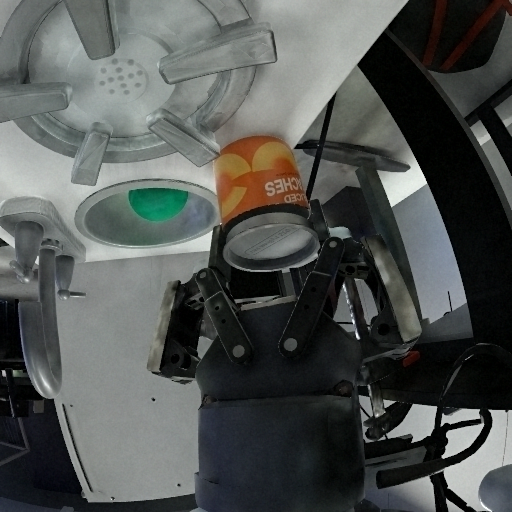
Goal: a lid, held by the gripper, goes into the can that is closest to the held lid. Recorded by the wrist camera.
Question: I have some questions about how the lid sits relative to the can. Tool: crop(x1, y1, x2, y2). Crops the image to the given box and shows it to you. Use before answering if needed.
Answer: crop(180, 140, 330, 290)
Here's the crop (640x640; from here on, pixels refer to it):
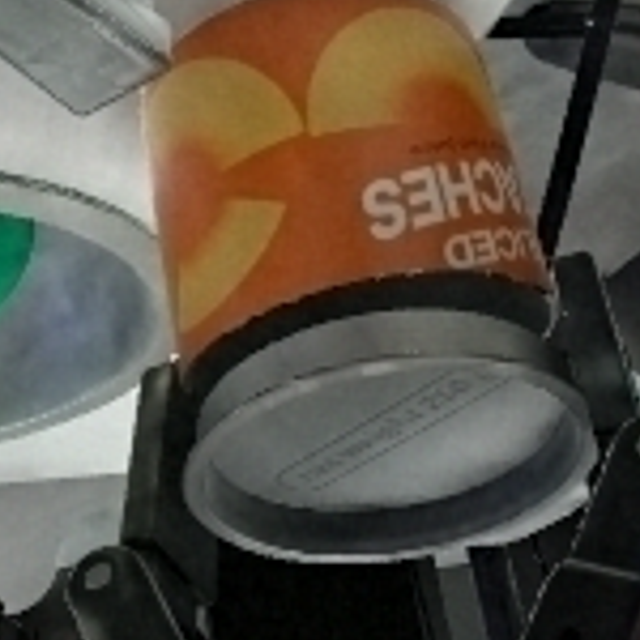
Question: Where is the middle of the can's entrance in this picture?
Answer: (372, 357)
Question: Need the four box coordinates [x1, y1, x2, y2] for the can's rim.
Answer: [189, 271, 550, 422]
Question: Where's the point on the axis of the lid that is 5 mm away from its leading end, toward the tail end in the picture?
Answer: (391, 450)
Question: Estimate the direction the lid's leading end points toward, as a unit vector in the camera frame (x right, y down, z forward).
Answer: [-0.11, -0.89, 0.45]
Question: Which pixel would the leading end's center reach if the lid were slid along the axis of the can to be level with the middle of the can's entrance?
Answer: (369, 344)
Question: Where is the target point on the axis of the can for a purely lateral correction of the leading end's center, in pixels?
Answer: (389, 434)
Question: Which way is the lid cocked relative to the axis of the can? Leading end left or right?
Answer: Right
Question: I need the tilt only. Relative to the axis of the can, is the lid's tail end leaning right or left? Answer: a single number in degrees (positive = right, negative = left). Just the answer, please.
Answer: -3.0
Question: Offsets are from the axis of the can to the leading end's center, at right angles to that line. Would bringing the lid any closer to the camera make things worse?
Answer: Yes
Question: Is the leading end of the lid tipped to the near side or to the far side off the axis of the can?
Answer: Far side
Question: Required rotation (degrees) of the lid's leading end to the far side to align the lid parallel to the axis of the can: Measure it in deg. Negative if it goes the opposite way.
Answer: -13.0
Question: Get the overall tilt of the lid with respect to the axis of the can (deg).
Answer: 13.3°
